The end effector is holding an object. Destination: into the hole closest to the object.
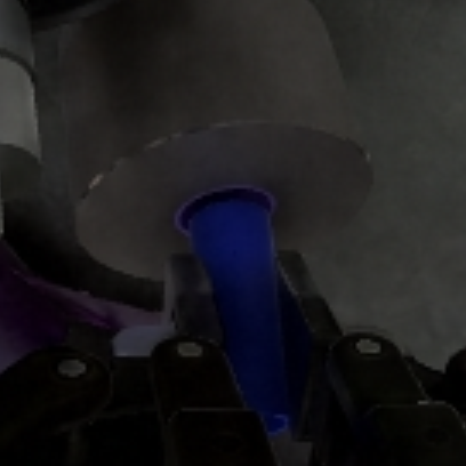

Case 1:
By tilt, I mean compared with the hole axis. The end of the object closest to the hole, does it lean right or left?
It leans right.
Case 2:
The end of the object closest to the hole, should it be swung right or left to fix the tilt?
It should be swung left.
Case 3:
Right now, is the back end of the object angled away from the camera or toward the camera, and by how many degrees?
Toward the camera, 3.7 degrees
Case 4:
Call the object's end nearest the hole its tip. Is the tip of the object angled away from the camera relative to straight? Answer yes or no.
yes
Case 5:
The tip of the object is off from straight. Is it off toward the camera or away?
away
